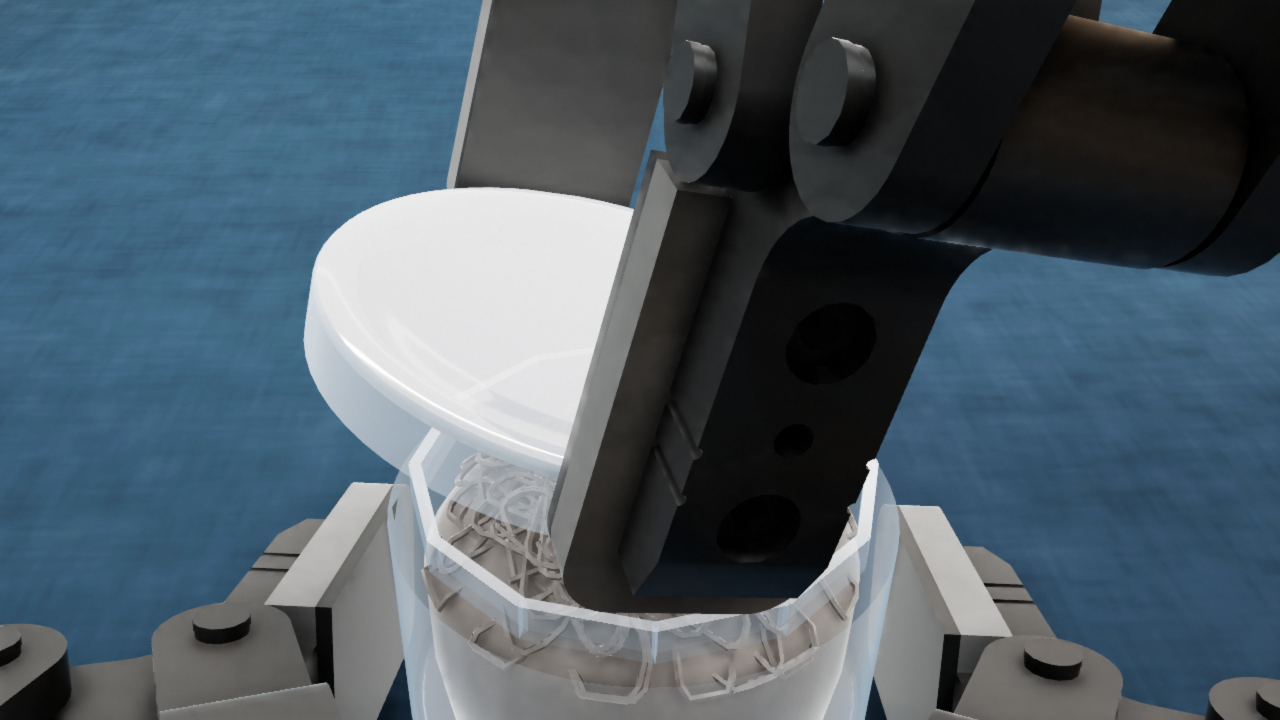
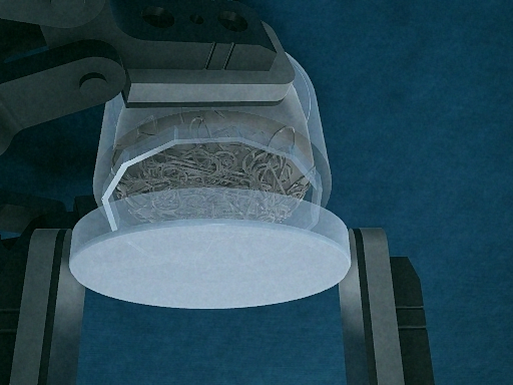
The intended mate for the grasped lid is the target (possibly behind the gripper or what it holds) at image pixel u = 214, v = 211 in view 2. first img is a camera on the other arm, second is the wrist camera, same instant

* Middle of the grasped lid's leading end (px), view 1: [592, 368]
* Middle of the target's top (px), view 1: [644, 463]
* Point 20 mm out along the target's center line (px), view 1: [649, 311]
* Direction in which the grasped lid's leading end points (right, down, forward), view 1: [-0.25, 0.84, 0.48]
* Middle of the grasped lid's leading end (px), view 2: [212, 245]
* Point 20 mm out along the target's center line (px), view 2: [215, 283]
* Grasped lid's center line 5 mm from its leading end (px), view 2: [212, 266]
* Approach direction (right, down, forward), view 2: [-0.06, -0.79, 0.62]
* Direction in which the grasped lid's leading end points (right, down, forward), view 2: [-0.03, -0.91, 0.42]
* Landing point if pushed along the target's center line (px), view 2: [211, 195]
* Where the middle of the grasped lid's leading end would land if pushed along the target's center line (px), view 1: [592, 473]
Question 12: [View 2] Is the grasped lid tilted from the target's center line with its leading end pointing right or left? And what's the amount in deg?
Right, 1°
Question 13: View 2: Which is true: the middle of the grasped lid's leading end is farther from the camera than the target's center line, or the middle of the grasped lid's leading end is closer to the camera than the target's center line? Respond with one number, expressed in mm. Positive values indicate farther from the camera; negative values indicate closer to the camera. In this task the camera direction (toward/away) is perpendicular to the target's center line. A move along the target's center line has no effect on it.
-6.2
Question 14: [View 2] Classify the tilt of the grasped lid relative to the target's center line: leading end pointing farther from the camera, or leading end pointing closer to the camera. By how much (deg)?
Closer, 13°
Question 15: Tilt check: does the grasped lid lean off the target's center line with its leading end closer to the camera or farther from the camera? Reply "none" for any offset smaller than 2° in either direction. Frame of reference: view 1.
Closer
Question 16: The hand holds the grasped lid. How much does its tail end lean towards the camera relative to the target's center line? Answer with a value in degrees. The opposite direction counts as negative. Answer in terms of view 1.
-2
